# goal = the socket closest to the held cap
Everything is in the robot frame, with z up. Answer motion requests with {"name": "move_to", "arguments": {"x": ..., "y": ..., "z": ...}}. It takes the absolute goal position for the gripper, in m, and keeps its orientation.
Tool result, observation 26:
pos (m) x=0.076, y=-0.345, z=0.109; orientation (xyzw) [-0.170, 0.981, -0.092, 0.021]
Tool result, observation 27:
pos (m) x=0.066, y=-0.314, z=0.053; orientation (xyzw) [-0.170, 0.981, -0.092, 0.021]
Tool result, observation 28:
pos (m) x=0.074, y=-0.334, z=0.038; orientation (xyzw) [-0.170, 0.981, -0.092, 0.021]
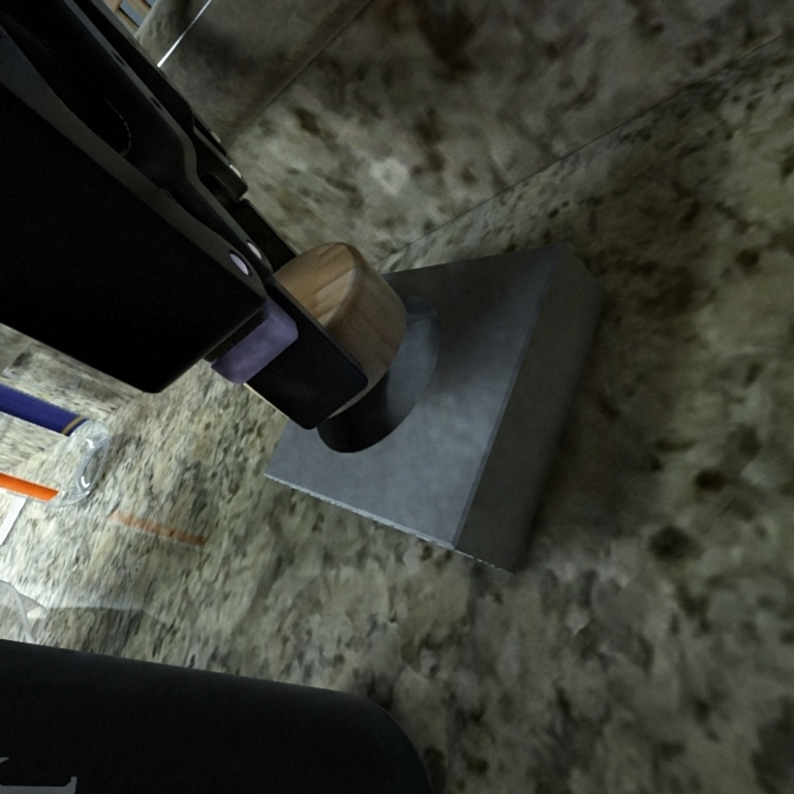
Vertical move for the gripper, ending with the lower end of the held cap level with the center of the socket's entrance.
{"name": "move_to", "arguments": {"x": 0.074, "y": -0.334, "z": 0.028}}

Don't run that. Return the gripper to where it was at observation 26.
{"name": "move_to", "arguments": {"x": 0.076, "y": -0.345, "z": 0.109}}

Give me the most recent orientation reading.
[-0.170, 0.981, -0.092, 0.021]

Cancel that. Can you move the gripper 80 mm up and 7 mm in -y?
{"name": "move_to", "arguments": {"x": 0.074, "y": -0.341, "z": 0.118}}
